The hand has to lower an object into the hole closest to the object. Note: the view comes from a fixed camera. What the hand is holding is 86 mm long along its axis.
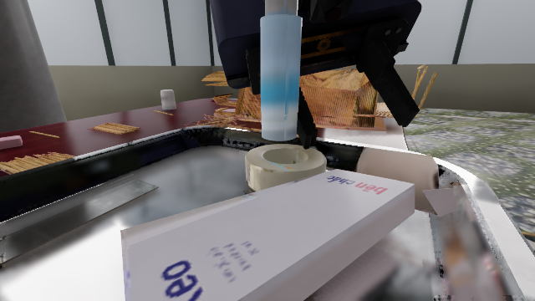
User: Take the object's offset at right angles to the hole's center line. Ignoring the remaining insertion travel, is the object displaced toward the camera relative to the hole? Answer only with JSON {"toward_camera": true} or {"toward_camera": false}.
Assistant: {"toward_camera": false}

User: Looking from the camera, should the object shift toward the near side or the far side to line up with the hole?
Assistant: Near side

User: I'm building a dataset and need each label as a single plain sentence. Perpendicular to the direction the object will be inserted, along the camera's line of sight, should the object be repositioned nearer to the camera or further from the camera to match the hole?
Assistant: It should be repositioned nearer to the camera.

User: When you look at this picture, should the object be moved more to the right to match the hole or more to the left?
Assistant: right

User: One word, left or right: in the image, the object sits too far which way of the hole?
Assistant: left

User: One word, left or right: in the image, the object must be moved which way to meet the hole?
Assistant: right
